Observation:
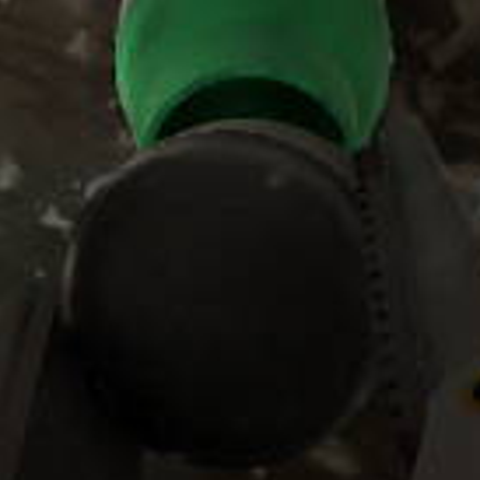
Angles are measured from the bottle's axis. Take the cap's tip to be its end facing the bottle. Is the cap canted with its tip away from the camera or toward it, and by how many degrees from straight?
Tip away from the camera, 19°
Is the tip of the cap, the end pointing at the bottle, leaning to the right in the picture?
Yes
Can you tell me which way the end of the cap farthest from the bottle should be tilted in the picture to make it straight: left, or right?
Right
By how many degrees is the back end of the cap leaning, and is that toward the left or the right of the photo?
9°, toward the left.
